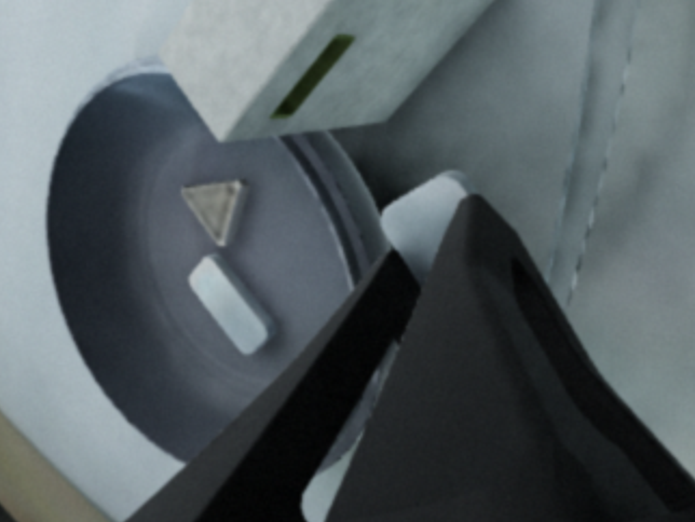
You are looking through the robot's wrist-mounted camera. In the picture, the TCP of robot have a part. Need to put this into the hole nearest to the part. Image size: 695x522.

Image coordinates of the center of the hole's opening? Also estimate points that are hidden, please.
[312, 78]
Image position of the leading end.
[415, 189]
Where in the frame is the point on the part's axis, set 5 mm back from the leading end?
[429, 210]
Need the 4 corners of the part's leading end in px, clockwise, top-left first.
[375, 213], [387, 205], [456, 164], [447, 171]
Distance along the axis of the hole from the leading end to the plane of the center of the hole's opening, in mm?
30 mm
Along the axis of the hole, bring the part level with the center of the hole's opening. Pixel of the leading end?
[320, 82]
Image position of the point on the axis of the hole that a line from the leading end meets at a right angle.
[410, 188]
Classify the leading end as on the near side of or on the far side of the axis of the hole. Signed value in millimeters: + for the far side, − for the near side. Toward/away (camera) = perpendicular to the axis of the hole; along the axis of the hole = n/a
5
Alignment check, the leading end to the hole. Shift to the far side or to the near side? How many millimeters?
Near side, 5 mm
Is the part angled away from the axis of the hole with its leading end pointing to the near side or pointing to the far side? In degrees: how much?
Near side, 11 degrees
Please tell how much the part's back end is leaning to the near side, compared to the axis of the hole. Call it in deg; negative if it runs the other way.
-11
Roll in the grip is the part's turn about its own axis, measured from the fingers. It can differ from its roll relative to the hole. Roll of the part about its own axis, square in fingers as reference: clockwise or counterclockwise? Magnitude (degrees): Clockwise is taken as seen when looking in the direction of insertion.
Counterclockwise, 1 degree
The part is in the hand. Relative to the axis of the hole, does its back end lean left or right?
Left
